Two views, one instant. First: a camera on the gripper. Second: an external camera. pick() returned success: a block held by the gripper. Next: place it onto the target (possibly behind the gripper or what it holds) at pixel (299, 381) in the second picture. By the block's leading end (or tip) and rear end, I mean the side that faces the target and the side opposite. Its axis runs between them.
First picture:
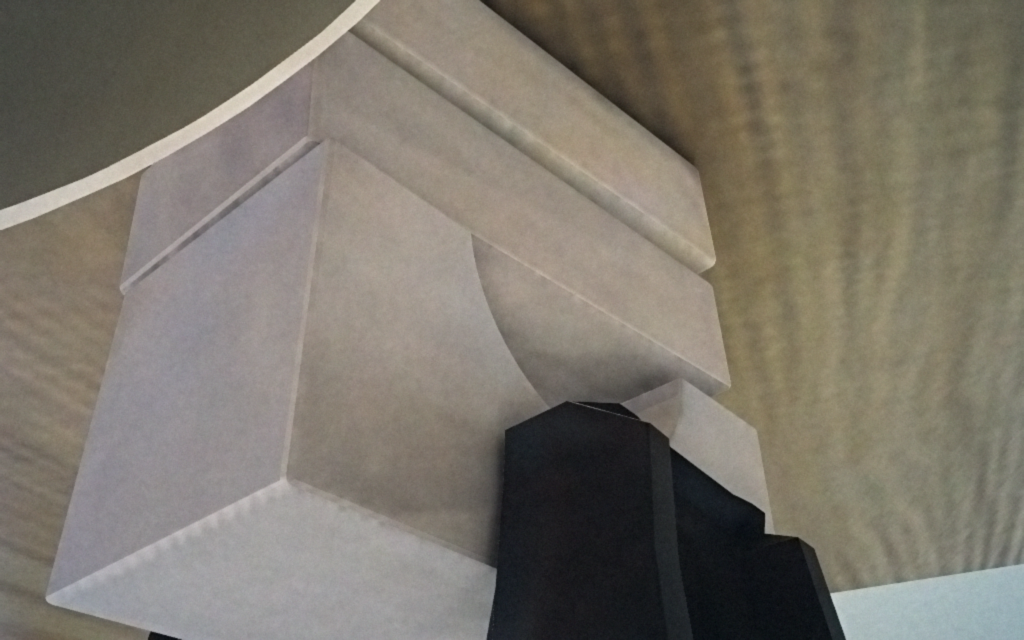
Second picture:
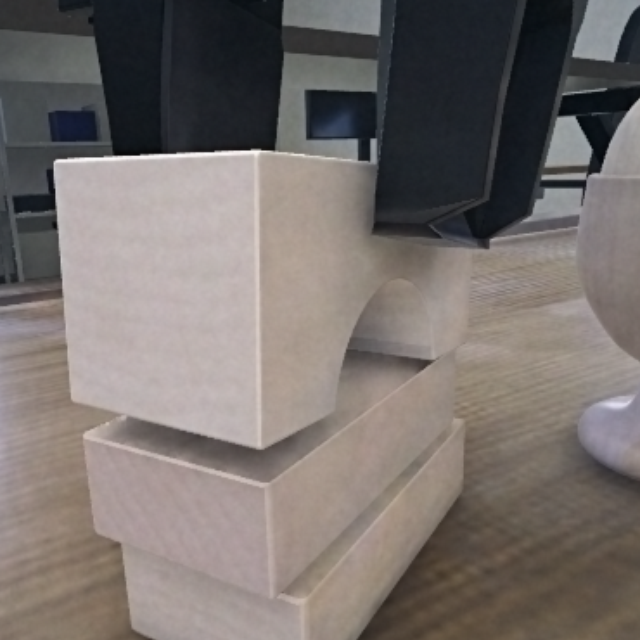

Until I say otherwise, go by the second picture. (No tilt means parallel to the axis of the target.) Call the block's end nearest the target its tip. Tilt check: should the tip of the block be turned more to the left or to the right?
right
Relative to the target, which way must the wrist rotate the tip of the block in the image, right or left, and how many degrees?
Right, 2 degrees
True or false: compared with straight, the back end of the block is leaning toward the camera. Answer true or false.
false
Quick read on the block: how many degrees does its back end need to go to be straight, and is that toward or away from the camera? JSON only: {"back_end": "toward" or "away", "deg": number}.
{"back_end": "toward", "deg": 3}
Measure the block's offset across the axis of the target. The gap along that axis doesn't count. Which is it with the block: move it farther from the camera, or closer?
Move it farther from the camera, 1.5 mm.
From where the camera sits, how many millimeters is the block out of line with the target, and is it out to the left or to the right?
0.6 mm, to the right
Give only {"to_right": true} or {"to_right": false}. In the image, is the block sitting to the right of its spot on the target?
{"to_right": true}
